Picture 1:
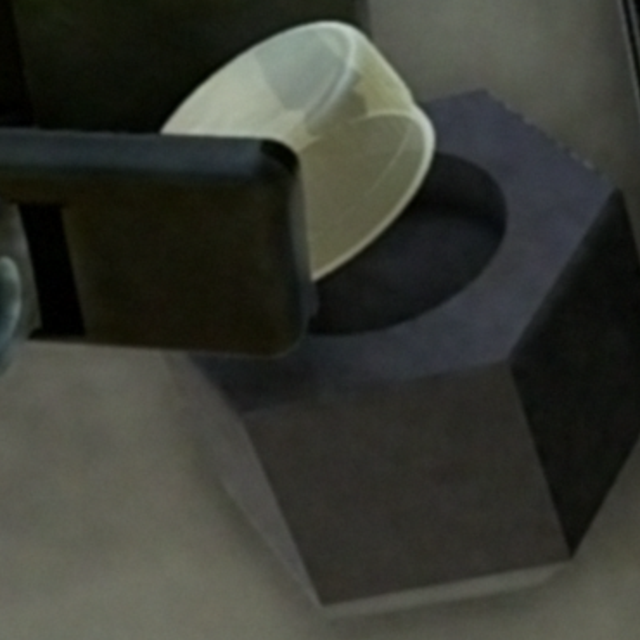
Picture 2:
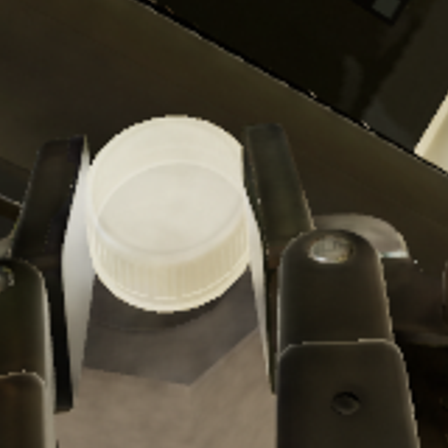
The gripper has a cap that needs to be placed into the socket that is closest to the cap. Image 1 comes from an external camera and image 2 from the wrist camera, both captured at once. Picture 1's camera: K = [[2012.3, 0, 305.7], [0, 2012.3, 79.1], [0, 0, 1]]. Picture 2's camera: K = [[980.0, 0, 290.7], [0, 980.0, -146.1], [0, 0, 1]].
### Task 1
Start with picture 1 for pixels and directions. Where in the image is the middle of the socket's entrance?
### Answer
(371, 238)
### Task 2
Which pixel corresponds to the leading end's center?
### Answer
(321, 201)
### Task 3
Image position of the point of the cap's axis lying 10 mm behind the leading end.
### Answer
(264, 129)
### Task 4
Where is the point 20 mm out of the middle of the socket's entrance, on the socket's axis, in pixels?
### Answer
(316, 84)
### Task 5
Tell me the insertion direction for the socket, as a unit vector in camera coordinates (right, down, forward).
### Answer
[0.28, 0.79, 0.54]
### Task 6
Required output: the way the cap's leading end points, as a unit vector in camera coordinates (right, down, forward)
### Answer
[0.56, 0.73, 0.40]
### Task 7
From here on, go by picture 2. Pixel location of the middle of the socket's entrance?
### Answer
(154, 262)
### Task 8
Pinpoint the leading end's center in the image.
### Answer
(173, 230)
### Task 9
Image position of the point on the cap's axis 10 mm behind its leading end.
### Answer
(170, 194)
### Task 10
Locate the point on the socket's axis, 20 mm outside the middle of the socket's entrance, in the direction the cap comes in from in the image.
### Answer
(148, 161)
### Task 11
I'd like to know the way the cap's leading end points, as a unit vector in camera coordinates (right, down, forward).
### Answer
[-0.02, 0.79, 0.61]
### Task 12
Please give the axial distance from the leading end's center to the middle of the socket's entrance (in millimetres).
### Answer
8 mm
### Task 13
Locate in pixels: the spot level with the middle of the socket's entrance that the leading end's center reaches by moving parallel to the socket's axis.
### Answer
(175, 270)
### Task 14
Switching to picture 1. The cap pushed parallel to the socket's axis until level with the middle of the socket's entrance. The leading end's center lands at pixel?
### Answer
(343, 262)
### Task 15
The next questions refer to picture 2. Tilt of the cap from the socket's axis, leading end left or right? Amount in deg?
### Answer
Right, 1°
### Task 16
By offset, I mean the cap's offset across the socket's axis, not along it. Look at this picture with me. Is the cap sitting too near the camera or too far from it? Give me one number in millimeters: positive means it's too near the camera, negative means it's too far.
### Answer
+2 mm
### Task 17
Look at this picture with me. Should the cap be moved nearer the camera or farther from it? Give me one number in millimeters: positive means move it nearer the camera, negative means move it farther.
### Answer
-2 mm
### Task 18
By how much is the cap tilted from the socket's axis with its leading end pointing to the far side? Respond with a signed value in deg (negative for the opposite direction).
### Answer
18
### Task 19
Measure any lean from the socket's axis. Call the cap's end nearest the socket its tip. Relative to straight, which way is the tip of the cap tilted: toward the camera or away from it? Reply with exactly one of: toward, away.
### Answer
away
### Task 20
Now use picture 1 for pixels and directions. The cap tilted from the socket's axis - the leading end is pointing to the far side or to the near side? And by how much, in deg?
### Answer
Near side, 8°
